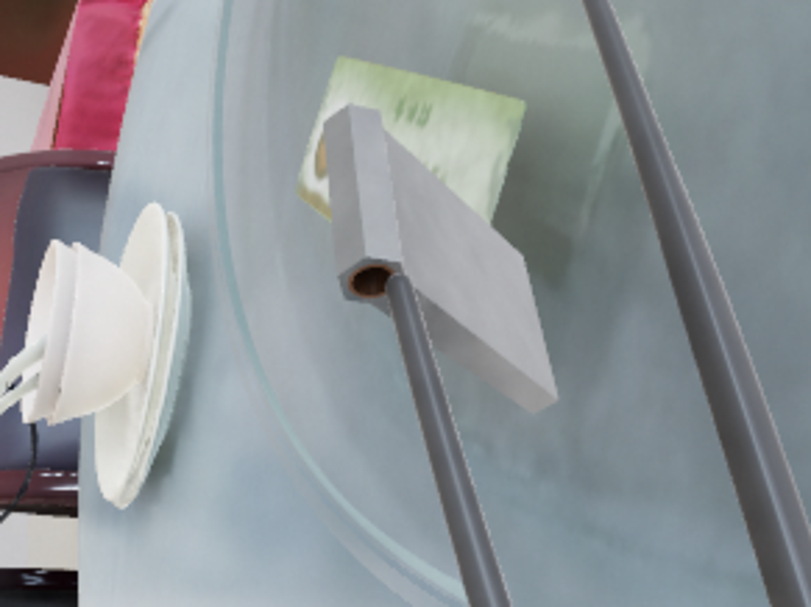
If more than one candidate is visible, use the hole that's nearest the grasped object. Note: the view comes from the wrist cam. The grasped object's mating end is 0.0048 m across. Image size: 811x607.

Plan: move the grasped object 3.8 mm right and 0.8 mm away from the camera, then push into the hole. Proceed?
No. That move goes the wrong way. Swing the grasped object's rear end 5° left, pivoting on its leading end. Move the grasped object 3.8 mm left and 0.8 mm away from the camera. Then push it straight in.
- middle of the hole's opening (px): (372, 281)
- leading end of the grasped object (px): (397, 279)
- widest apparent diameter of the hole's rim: 42 px
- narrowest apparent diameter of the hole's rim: 28 px
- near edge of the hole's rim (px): (370, 267)
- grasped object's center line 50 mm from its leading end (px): (474, 551)
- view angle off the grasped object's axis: 47°
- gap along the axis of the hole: 1.2 mm
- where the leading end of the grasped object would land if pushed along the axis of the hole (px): (396, 274)
